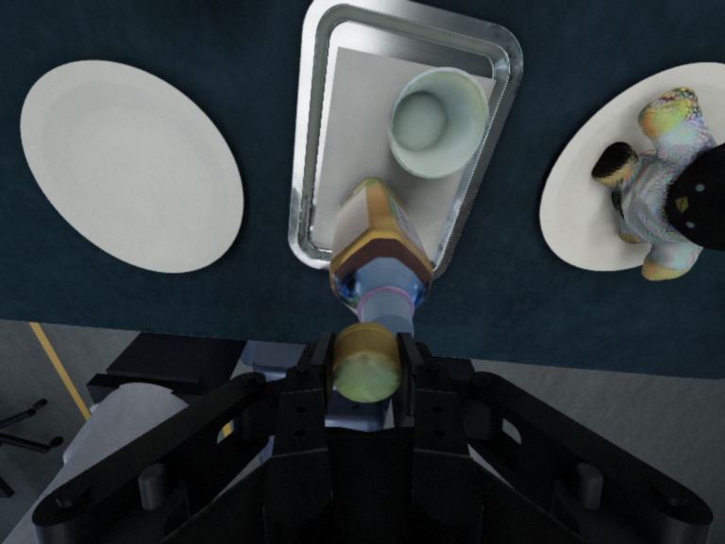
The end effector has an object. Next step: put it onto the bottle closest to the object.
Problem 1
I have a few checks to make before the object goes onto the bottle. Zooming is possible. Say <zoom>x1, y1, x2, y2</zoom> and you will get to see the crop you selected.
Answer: <zoom>300, 250, 480, 430</zoom>
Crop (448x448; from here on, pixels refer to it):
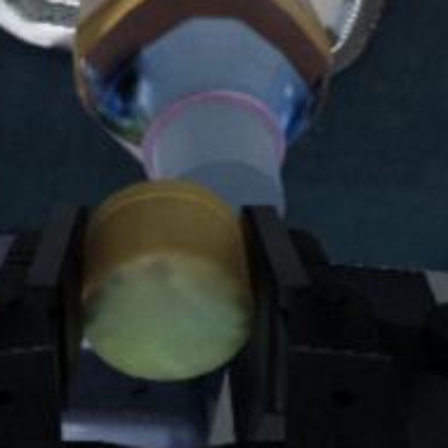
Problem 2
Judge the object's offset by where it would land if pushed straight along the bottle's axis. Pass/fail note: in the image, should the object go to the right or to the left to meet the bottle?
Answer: To the right
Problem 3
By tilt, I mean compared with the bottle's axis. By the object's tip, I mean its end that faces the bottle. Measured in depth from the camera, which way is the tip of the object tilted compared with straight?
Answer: Away from the camera
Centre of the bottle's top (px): (221, 210)
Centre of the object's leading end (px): (163, 243)
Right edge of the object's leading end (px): (242, 237)
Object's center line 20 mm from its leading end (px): (165, 317)
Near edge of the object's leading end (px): (157, 178)
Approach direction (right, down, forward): [-0.01, -0.50, 0.86]
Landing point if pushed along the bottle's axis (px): (163, 213)
